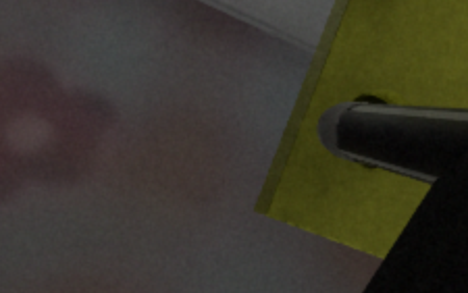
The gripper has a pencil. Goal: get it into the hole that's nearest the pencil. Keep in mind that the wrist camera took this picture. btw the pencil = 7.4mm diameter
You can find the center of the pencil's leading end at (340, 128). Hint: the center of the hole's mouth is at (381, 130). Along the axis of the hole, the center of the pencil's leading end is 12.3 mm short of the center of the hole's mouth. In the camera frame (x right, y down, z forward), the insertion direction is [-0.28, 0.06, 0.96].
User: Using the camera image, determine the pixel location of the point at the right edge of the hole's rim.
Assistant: (421, 130)

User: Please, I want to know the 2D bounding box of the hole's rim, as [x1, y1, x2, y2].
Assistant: [341, 89, 420, 170]

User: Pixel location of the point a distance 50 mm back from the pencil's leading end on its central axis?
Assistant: (444, 147)

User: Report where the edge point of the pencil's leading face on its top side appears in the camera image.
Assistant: (340, 104)

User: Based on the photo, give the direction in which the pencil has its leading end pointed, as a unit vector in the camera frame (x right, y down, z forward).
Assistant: [-0.28, 0.00, 0.96]

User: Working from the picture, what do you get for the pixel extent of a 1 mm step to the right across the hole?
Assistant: 6.6

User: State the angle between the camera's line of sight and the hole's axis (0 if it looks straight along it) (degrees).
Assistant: 13 degrees

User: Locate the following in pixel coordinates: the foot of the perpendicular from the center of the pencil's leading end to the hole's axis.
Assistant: (401, 127)

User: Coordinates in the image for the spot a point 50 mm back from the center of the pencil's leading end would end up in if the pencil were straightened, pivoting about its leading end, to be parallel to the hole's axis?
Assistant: (446, 113)

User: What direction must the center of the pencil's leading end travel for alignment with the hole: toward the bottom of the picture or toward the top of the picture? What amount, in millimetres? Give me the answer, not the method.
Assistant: Up, 0.2 mm

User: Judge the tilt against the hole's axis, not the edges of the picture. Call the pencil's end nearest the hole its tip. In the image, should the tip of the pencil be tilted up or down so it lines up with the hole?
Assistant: down

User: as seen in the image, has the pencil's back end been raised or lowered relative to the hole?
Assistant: it's been lowered.

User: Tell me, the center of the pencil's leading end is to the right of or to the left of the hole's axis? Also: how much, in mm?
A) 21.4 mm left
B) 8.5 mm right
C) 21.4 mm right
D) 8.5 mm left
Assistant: D
